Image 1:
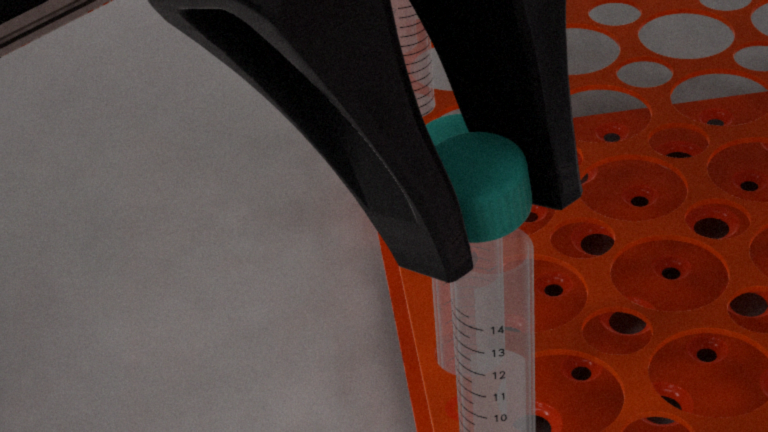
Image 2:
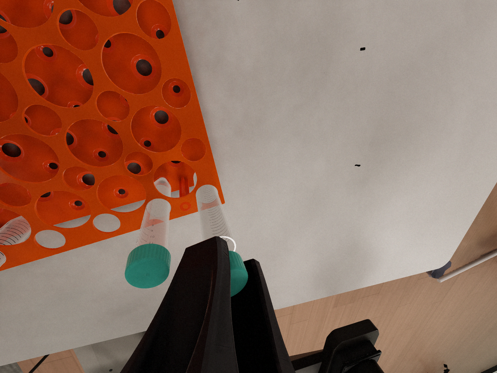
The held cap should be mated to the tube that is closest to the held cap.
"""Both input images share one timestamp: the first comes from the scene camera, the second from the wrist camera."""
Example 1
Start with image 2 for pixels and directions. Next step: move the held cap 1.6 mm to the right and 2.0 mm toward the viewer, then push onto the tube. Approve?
Not yet. Swing the held cap's tail end 5° to the left and 3° toward the viewer, pivoting on its leading end. Then make that move, and slide it straight on.
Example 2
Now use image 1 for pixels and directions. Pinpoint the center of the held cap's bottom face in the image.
[477, 205]
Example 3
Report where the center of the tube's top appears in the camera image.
[490, 248]
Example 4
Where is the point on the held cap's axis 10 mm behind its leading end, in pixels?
[473, 166]
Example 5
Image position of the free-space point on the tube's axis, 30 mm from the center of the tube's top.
[485, 123]
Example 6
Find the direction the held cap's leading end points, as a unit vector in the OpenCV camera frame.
[0.12, 0.72, 0.68]
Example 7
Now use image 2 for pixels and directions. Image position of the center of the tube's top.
[220, 249]
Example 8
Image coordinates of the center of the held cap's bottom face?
[221, 267]
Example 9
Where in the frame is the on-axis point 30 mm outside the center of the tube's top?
[233, 299]
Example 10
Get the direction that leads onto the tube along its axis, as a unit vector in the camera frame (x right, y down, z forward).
[-0.28, -0.44, 0.85]
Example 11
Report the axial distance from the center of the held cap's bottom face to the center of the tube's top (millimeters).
10.0 mm
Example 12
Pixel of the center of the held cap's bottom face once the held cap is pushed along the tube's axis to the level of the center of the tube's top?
[218, 252]
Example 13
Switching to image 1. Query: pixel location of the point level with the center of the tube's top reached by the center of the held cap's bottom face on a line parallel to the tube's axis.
[479, 244]
